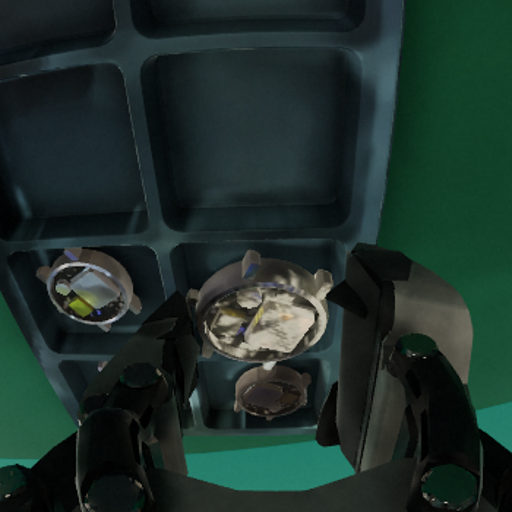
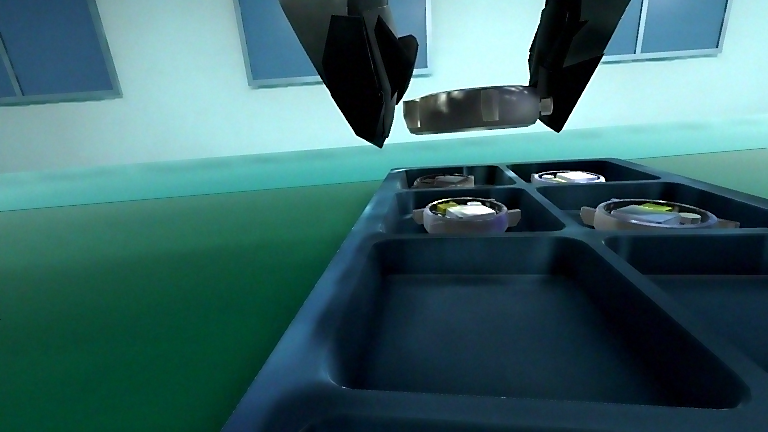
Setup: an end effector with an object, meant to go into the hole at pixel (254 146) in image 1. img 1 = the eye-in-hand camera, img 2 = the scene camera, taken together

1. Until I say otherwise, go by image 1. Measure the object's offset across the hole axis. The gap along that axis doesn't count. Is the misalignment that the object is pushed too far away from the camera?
Yes
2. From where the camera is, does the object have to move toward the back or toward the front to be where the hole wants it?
front
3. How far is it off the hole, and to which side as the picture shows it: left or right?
0.7 mm to the right
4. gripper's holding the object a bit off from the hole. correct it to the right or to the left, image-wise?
to the left
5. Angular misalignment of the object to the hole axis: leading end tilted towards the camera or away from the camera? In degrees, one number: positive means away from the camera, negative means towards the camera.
-4.6
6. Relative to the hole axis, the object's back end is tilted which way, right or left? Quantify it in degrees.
right, 0.7 degrees
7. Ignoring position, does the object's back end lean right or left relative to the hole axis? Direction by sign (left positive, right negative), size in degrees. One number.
-0.7
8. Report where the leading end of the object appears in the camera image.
(261, 300)
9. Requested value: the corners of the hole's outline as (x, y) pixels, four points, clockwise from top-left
(138, 57), (362, 49), (347, 227), (166, 232)
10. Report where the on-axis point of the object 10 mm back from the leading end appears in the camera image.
(262, 328)
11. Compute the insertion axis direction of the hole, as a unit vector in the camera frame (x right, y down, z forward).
[0.01, -0.67, 0.75]
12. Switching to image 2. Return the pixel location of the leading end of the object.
(470, 131)
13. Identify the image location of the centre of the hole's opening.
(487, 287)
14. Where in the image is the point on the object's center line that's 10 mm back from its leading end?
(469, 95)
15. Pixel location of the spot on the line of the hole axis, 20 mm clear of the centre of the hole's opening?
(490, 205)
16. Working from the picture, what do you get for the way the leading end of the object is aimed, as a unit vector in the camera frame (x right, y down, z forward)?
[0.07, 0.97, 0.23]
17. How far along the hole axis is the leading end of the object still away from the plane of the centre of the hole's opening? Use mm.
33.3 mm
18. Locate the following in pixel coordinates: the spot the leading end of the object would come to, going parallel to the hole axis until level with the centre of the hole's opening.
(469, 235)
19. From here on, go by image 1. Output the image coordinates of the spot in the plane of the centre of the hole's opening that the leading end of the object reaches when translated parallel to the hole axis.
(259, 233)
